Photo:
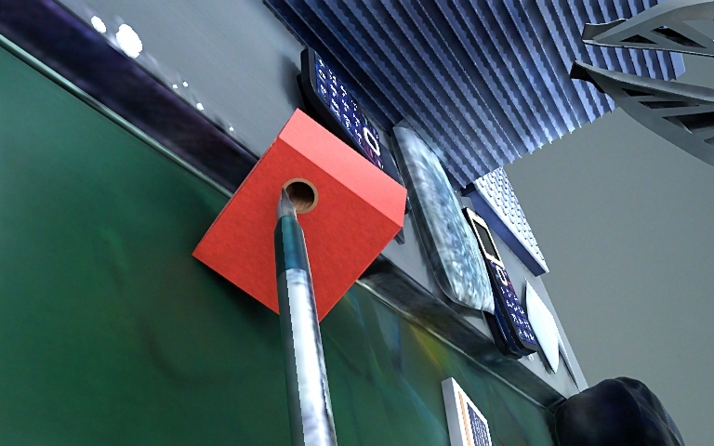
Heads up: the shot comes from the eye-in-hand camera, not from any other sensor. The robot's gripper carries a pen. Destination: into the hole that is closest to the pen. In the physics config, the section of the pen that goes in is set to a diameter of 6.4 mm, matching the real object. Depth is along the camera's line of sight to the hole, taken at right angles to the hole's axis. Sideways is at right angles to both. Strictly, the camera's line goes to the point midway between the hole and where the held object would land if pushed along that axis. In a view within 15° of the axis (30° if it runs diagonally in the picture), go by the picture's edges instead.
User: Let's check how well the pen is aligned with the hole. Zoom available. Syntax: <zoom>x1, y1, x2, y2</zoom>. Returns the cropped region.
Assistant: <zoom>220, 120, 340, 240</zoom>
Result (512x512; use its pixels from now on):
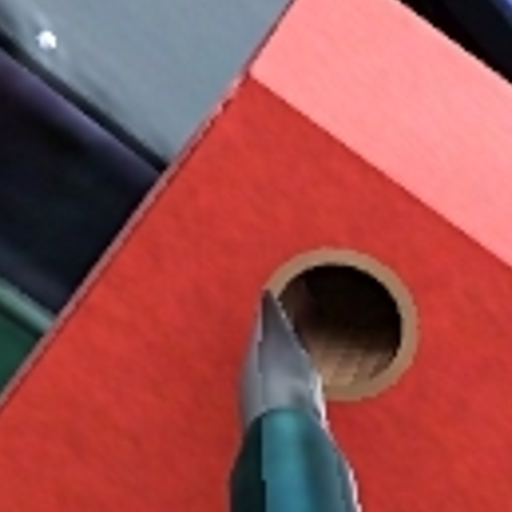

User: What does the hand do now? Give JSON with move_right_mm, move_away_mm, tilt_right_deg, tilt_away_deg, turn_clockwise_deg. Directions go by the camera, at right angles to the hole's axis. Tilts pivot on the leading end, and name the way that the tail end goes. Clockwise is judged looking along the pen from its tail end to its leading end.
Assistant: {"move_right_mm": 6.5, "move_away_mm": 1.1, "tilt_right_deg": -17, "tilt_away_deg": -4, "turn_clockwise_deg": 0}

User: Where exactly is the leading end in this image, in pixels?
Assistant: [267, 293]

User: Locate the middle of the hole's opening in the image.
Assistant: [337, 325]

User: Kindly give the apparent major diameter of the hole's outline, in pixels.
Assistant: 133

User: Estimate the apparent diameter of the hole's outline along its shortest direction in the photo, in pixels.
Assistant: 120

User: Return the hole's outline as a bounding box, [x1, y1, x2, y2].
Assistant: [273, 263, 402, 386]

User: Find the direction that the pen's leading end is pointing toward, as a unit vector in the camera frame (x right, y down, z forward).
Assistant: [-0.14, -0.56, 0.82]

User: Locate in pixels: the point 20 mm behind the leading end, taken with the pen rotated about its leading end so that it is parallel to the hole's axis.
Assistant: [219, 384]

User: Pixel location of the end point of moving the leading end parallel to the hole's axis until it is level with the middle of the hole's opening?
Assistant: [273, 280]

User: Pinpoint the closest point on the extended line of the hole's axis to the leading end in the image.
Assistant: [331, 338]
